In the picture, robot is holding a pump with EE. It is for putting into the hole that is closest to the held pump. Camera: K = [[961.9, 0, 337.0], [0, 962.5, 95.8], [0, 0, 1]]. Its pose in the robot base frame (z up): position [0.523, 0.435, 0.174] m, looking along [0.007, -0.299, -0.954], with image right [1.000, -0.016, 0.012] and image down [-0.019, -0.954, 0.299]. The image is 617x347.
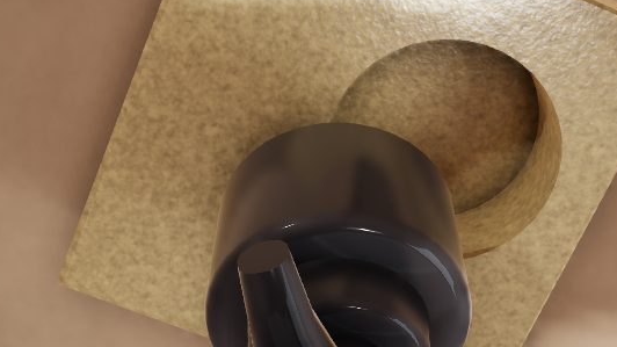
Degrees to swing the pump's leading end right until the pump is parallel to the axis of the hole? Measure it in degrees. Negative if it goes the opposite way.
-2

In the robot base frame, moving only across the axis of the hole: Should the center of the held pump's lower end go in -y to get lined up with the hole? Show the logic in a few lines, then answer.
Move right ≈ 18.3 mm, along [0.99, 0.16, 0.00]
Move away from the camera ≈ -1.7 mm, along [0.16, -0.99, 0.00]
y: 18.3 × 0.16 + -1.7 × -0.99 = 4.6 mm
Answer: No

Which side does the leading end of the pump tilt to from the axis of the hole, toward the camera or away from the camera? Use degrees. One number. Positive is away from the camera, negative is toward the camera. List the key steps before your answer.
If it were straight, the pump would be seen about 25° from end-on
It's seen about 37° from end-on
Its rear end leans 37 - 25 = 12° away from the camera, so its leading end points toward the camera
Answer: -12

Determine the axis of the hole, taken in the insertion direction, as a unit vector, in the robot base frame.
[0.00, 0.00, -1.00]

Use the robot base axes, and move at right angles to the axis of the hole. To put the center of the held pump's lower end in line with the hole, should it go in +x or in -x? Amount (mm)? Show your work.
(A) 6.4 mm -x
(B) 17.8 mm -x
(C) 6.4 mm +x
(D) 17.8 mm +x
Move right ≈ 18.3 mm, along [0.99, 0.16, 0.00]
Move away from the camera ≈ -1.7 mm, along [0.16, -0.99, 0.00]
x: 18.3 × 0.99 + -1.7 × 0.16 = 17.8 mm
Answer: D

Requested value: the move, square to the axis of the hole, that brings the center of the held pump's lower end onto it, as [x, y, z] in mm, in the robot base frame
[17.8, 4.5, 0.0]

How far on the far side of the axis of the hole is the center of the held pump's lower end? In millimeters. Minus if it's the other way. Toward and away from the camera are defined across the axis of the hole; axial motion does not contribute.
1.7
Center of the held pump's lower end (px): (336, 222)
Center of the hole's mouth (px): (443, 154)
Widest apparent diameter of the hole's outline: 239 px
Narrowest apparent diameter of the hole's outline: 220 px
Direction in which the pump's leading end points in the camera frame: [-0.01, -0.50, 0.87]
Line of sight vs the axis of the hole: 22°
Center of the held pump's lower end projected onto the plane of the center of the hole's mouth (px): (335, 182)
